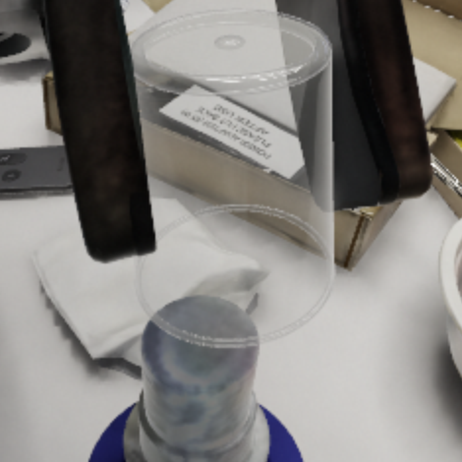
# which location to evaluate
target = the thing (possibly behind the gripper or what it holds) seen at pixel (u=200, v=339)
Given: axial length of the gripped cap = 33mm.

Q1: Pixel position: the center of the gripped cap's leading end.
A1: [234, 270]
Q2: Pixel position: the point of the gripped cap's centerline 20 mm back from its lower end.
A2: [230, 144]
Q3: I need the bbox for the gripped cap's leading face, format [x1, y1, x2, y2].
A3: [134, 208, 335, 349]
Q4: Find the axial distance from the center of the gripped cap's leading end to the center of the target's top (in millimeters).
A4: 10.0
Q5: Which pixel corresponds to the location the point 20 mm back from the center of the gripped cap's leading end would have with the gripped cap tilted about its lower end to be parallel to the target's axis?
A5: [251, 150]
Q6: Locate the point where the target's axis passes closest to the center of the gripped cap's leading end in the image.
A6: [202, 293]
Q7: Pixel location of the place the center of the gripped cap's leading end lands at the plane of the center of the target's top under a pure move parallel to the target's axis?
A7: [228, 316]
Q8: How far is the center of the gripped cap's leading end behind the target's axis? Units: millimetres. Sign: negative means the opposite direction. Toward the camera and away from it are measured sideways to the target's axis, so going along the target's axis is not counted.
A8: 4.6
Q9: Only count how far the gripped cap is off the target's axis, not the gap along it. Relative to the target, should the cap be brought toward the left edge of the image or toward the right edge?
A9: It should be brought toward the left edge.
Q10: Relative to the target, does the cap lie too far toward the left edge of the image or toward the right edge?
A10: It lies too far toward the right edge.
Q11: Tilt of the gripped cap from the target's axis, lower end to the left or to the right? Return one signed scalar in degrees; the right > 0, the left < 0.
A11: 7.2
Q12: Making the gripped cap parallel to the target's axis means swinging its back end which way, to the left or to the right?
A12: Right
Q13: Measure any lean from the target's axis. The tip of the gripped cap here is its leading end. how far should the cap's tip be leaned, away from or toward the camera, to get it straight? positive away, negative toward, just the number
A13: +2.7°
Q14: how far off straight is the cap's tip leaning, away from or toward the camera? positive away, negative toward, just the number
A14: -2.7°
